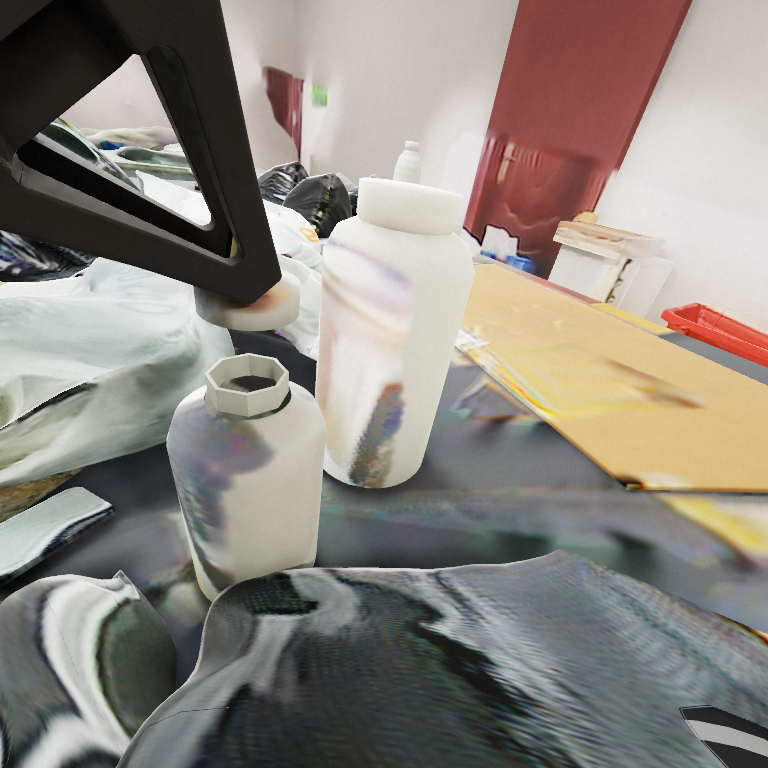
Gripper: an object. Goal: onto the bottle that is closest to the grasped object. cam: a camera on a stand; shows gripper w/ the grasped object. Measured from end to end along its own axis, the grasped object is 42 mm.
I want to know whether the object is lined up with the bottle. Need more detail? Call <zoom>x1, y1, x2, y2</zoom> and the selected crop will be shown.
<zoom>150, 260, 300, 410</zoom>
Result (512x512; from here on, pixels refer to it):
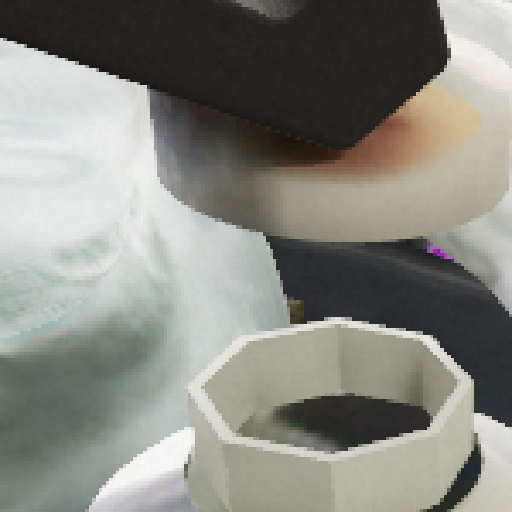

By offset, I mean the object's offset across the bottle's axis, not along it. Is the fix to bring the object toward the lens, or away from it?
Toward the lens, 7 mm.

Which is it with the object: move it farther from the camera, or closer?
Move it closer to the camera, 7 mm.

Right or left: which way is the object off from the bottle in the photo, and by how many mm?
Right, 2 mm

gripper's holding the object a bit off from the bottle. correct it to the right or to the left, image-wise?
to the left

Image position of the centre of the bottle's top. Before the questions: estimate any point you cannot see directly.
x=334, y=383

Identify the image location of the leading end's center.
x=340, y=174

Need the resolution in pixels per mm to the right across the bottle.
9.0

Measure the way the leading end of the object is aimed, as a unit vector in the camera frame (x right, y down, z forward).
[-0.17, 0.83, 0.54]

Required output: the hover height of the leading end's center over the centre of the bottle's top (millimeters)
23

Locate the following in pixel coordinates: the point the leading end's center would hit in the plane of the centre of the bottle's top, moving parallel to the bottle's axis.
x=350, y=352

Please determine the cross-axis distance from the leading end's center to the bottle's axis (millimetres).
7
